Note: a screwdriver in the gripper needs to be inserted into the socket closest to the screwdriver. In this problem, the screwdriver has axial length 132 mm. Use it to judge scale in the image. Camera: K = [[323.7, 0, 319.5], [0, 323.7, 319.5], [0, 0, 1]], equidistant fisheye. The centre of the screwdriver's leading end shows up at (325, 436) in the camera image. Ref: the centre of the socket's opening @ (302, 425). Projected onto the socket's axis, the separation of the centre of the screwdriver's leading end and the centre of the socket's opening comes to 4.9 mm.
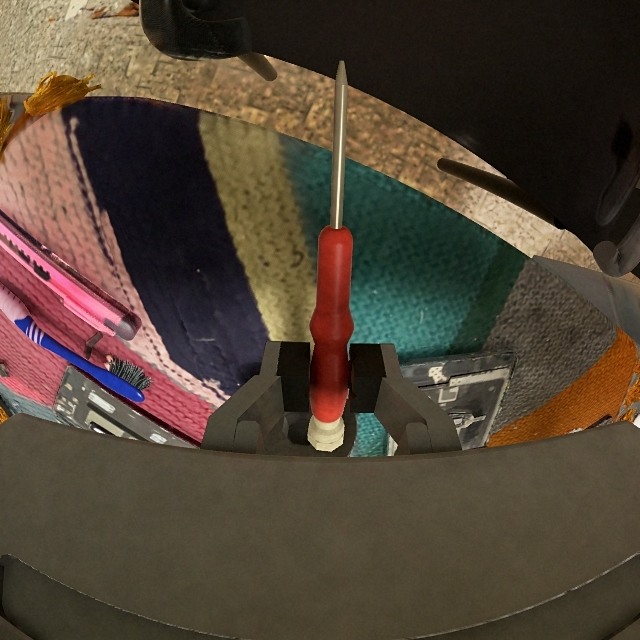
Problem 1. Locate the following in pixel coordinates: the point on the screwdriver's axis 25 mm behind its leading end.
(327, 400)
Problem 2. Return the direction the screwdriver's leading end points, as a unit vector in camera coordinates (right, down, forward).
[-0.02, 0.81, 0.59]
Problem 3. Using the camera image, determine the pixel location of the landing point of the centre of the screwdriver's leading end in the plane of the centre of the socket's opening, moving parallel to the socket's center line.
(325, 439)
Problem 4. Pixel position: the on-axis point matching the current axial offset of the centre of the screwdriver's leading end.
(302, 423)
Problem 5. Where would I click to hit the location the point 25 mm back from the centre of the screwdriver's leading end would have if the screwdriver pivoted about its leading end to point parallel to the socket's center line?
(325, 421)
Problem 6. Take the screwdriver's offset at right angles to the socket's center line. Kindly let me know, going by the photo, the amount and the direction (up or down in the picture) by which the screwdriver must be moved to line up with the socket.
Up, 6 mm
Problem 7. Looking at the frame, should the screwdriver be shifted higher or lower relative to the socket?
Higher
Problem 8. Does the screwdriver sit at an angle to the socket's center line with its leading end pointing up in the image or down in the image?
down
